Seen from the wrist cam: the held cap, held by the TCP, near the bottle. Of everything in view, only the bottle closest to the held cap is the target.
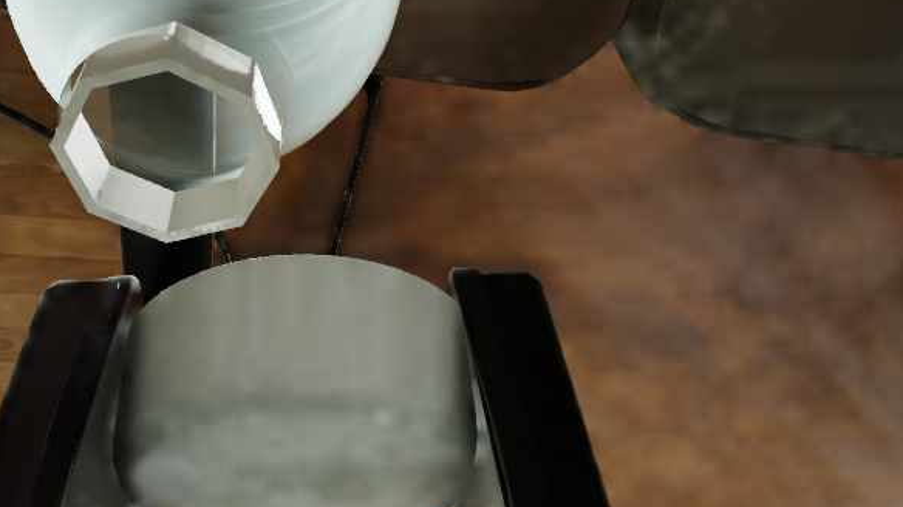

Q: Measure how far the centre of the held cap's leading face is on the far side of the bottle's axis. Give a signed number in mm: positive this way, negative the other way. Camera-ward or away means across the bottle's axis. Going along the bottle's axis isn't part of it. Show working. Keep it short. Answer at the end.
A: Leading end at (305, 356), bottle at (166, 158)
Gap along the axis ≈ 31.8 mm
Pushed straight on, it lands at (305, 147)
Its miss has a component of 27.1 px towards the camera
Scale that way ≈ 7.41 px/mm
Offset = 27.1 / 7.41 = 3.7 mm
Answer: -3.7
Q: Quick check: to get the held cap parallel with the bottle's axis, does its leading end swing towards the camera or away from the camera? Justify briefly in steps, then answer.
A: Leading end at (305, 356)
10 mm back along its center line: (304, 464)
If it were straight, that would be at (304, 450)
The difference has a component of 16.8 px away from the camera
At about 8.0 px/mm, that's 16.8 / 8.0 = 2.1 mm
Its back end leans asin(2.1 / 10) = 12° that way, so its leading end points towards the camera
Answer: Away
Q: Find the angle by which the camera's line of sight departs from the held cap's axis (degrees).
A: 59
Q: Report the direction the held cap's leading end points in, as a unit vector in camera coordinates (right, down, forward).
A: [-0.07, -0.80, 0.60]
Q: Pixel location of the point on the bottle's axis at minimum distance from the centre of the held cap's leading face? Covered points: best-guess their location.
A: (123, 371)
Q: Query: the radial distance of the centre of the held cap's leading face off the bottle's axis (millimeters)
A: 15.4
